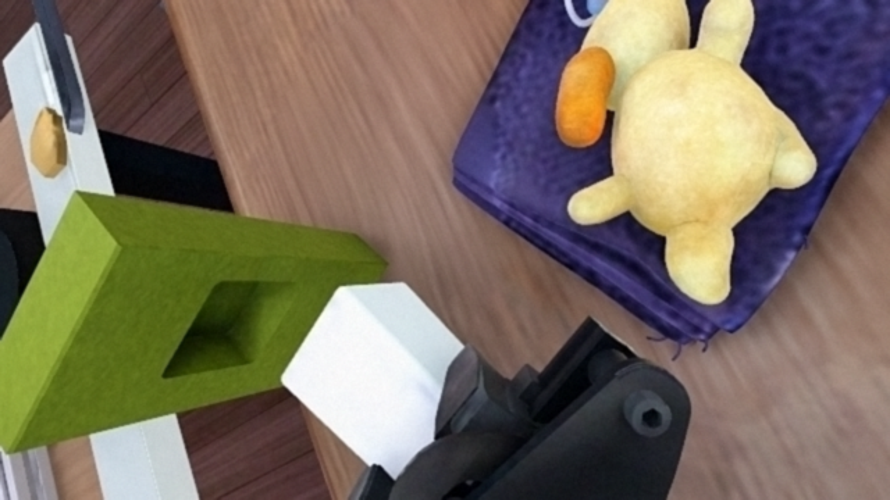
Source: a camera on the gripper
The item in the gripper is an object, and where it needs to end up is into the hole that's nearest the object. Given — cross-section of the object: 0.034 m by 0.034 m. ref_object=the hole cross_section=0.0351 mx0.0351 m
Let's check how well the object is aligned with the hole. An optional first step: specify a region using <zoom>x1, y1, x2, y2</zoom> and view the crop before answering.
<zoom>80, 50, 530, 500</zoom>
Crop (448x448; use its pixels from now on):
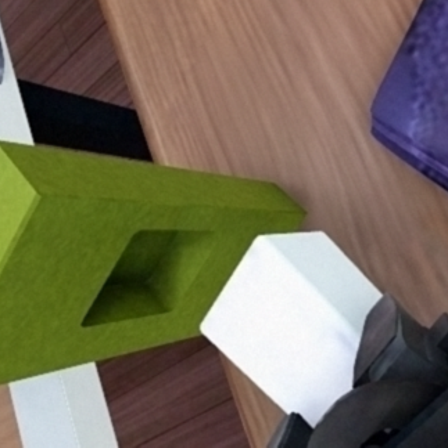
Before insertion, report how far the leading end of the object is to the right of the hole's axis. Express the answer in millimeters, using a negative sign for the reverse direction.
22.3
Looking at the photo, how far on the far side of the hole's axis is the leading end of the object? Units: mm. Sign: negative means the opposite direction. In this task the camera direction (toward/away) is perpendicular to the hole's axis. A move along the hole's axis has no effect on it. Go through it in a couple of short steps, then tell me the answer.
Leading end at (263, 275), hole at (157, 275)
Gap along the axis ≈ 24.4 mm
Pushed straight in, it lands at (213, 224)
Its miss has a component of 2.9 px nearer to the camera
Scale that way ≈ 1.74 px/mm
Offset = 2.9 / 1.74 = 1.7 mm
=> -1.7
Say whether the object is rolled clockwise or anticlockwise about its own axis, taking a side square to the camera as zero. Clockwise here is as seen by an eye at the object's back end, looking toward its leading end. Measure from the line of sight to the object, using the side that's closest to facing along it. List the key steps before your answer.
Across its leading end, its midline runs from (235, 317) to (292, 230)
Square to the camera, that would run from (219, 317) to (304, 235)
So it's rolled about 30° anticlockwise
=> anticlockwise
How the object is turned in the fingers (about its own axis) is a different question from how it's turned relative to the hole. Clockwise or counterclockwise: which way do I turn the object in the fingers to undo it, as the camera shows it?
clockwise
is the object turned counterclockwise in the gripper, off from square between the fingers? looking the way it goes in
yes
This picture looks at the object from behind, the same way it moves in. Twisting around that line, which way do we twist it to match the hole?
Clockwise.
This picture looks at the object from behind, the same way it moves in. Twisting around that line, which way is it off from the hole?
Counterclockwise.
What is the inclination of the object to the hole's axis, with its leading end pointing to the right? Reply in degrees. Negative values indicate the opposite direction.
0
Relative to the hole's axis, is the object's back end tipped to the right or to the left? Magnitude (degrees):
0°
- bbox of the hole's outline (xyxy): [77, 229, 225, 328]
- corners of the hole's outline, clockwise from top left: (136, 229), (225, 230), (173, 311), (77, 328)
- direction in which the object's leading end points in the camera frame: [-0.71, -0.60, 0.36]
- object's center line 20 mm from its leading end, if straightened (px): (308, 321)
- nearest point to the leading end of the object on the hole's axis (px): (205, 331)
